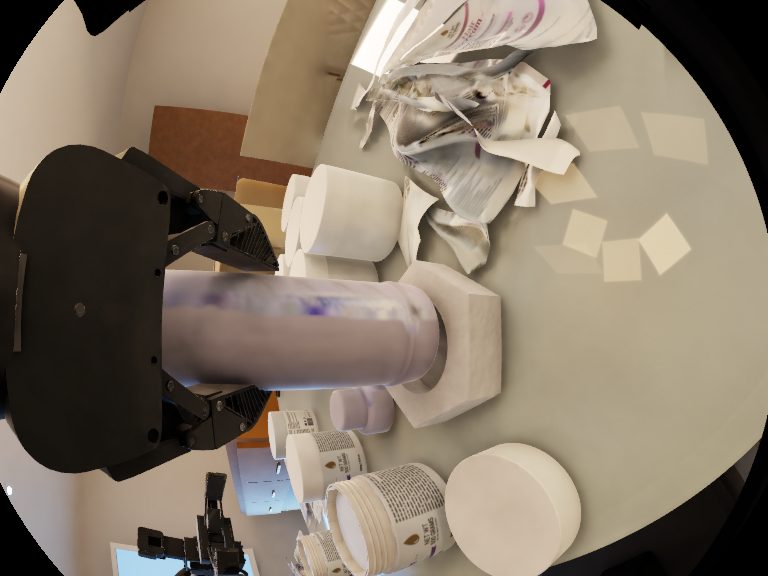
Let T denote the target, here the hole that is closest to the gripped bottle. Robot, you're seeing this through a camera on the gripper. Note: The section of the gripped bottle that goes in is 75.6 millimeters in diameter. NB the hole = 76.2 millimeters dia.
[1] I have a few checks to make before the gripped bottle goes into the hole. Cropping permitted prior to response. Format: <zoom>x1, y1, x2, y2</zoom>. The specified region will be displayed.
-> <zoom>100, 90, 500, 490</zoom>
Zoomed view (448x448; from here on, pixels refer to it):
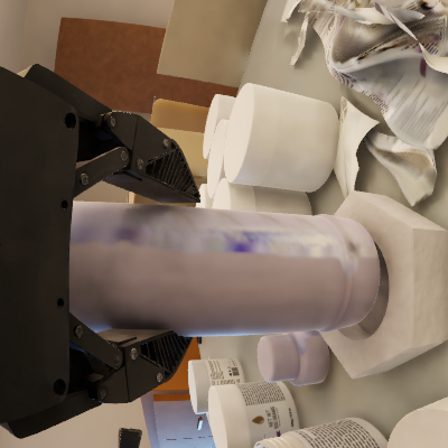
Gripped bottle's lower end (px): (349, 272)
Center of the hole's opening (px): (352, 286)
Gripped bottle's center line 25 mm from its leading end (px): (317, 273)
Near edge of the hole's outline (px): (389, 285)
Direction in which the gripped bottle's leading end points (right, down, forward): [0.87, 0.07, 0.49]
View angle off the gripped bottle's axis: 55°
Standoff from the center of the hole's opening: 3.3 mm
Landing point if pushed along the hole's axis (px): (353, 272)
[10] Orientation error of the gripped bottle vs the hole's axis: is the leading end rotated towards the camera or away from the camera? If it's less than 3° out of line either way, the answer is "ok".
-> ok
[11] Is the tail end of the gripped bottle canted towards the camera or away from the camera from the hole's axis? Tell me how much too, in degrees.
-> 0°
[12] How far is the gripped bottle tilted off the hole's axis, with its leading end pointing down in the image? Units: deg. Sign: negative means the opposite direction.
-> 0
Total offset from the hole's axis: 9.4 mm
